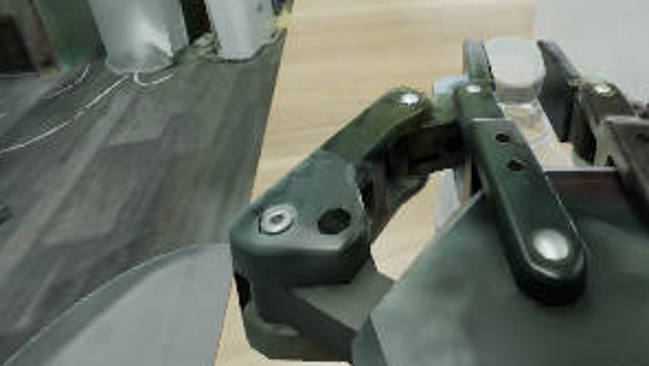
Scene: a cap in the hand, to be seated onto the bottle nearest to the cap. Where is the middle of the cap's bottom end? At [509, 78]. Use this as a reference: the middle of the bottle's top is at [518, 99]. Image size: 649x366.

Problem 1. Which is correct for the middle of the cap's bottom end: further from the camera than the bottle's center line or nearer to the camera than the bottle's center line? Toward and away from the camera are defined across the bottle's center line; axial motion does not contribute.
Nearer
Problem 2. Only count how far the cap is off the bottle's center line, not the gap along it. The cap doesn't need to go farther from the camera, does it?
Yes, it does.
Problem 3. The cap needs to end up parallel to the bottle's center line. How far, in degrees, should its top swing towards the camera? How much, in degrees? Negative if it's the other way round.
-16
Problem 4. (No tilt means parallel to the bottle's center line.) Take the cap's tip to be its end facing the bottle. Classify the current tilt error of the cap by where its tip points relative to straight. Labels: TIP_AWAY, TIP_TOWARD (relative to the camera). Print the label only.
TIP_AWAY
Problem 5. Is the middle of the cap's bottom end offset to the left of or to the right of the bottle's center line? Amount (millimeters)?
Left, 4.2 mm
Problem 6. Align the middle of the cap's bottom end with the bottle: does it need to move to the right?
Yes
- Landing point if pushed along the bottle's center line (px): [507, 102]
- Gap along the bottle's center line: 11.5 mm
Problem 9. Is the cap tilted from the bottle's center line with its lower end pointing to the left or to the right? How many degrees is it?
Left, 4 degrees
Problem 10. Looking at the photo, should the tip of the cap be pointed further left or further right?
It should be pointed further right.
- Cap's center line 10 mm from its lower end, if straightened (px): [511, 55]
